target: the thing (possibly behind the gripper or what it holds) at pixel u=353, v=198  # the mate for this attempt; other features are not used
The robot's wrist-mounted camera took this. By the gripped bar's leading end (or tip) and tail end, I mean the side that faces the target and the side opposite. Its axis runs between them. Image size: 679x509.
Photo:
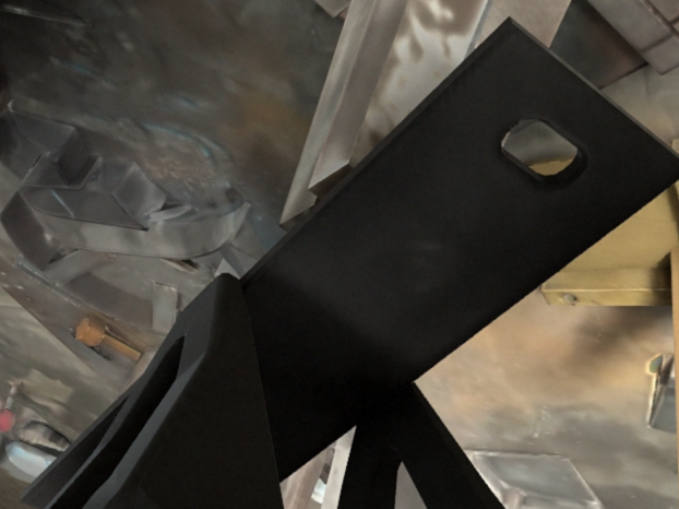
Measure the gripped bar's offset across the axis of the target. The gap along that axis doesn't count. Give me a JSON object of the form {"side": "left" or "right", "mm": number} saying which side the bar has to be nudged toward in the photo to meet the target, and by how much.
{"side": "left", "mm": 1.1}
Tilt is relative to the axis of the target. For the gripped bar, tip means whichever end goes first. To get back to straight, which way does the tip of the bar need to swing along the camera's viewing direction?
Toward the camera
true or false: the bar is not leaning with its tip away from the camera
false
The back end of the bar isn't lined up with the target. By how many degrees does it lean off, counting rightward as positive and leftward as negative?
+14°
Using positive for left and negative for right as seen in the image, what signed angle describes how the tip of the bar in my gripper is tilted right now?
14°
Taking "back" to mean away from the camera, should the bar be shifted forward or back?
forward
